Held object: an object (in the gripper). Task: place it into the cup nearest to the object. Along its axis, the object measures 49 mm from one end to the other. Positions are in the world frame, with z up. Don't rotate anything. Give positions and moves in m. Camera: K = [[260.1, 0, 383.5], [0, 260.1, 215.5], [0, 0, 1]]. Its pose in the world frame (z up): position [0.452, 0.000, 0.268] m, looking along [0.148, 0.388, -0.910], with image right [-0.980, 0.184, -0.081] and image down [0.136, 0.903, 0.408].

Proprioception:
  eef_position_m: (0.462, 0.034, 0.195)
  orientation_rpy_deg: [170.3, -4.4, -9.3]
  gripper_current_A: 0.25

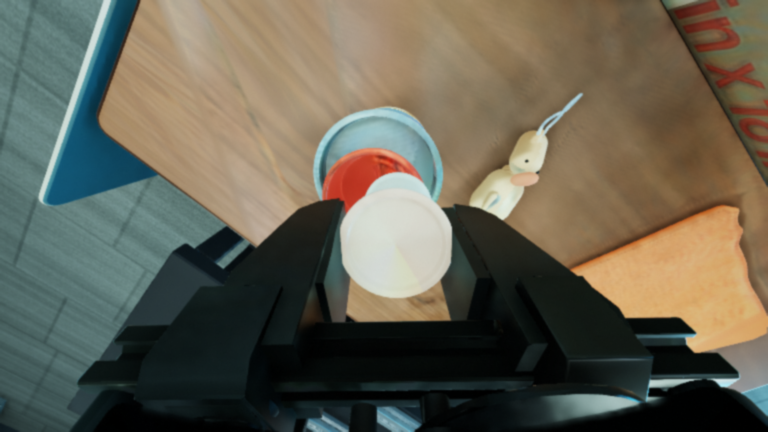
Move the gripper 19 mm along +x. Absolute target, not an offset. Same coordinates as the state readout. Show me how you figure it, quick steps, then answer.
Now at (0.462, 0.034, 0.195)
Move by (0.019, 0.000, 0.000)
x: 0.462 + 0.019 = 0.481
y: 0.034 + 0.000 = 0.034
z: 0.195 + 0.000 = 0.195
Answer: (0.481, 0.034, 0.195)
